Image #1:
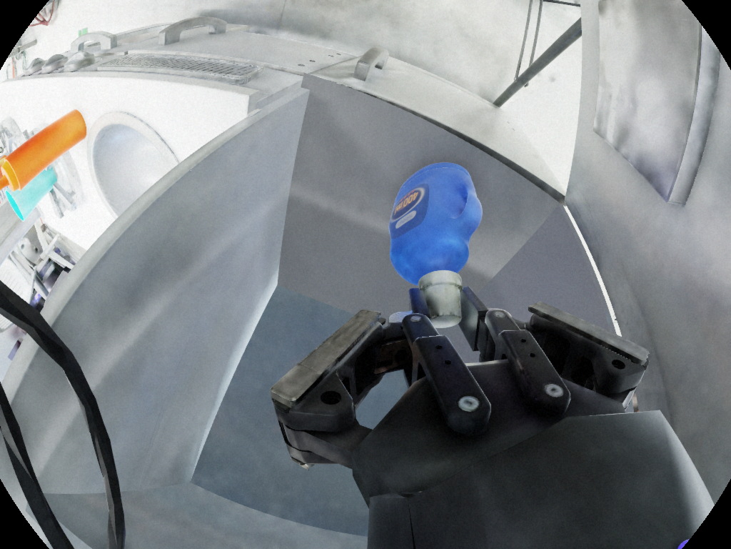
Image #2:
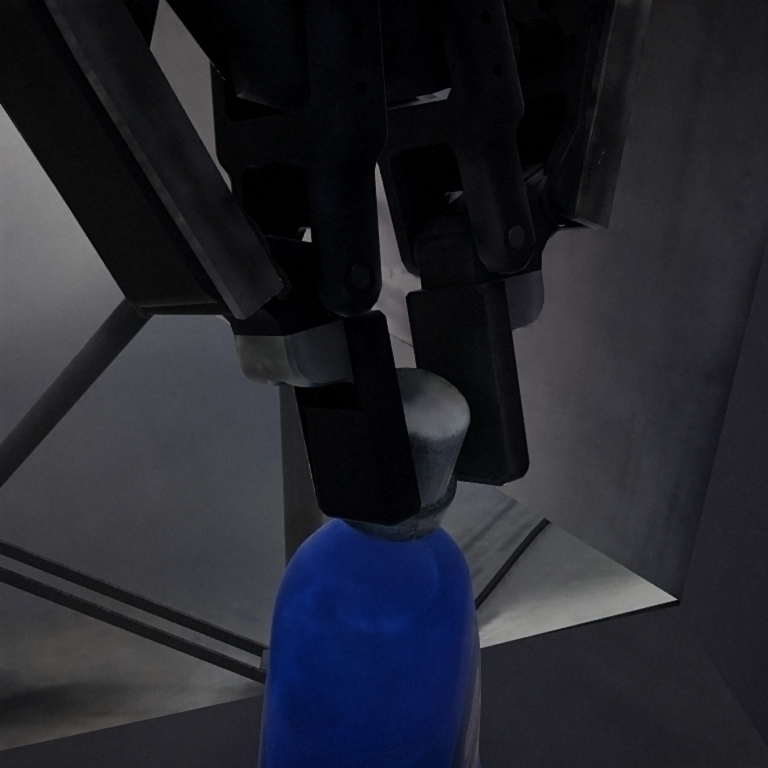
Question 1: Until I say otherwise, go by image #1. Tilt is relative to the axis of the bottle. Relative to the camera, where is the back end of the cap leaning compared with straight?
Away from the camera
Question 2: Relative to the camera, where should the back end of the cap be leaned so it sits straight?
Toward the camera
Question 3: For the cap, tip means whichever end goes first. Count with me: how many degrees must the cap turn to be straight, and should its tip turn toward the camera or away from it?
12 degrees, away from the camera.
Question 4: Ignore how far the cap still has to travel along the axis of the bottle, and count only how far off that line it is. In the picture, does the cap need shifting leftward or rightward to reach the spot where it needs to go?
It needs shifting leftward.
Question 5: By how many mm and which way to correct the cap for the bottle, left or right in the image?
6 mm left
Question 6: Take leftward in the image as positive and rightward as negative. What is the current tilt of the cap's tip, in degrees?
8°
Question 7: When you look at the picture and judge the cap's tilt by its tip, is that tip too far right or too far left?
The tip is too far left.
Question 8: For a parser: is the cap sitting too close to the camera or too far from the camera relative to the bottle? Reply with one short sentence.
It is too close to the camera.
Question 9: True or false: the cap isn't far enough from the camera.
True
